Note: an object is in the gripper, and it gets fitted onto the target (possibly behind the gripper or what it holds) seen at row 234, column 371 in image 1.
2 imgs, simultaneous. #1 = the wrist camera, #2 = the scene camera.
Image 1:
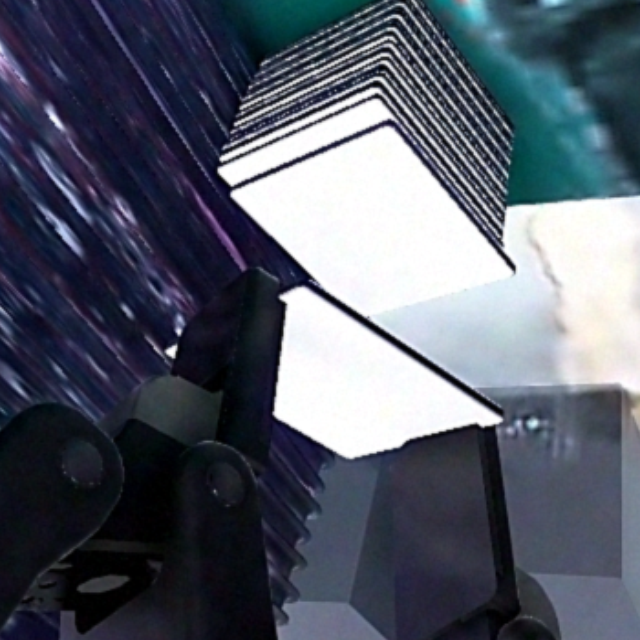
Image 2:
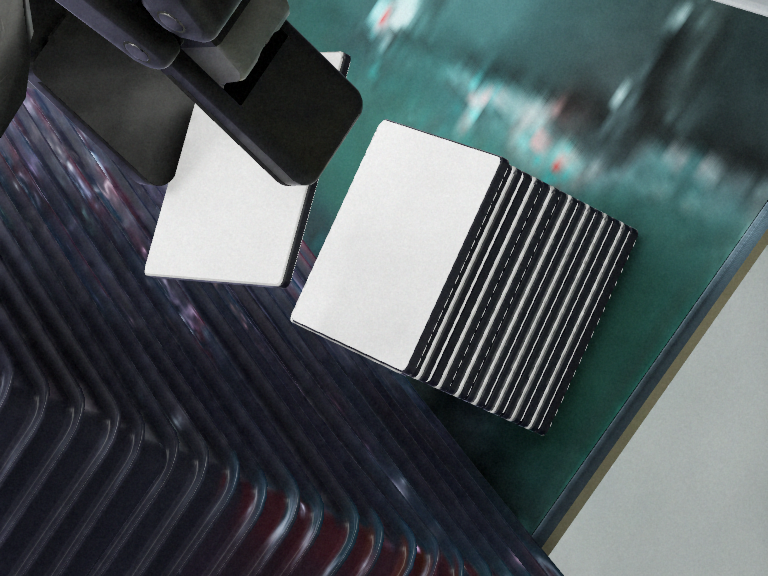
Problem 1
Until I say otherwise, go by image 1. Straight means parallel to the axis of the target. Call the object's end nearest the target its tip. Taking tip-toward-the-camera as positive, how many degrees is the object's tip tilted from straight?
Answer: 6 degrees
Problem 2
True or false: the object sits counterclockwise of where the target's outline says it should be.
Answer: True.
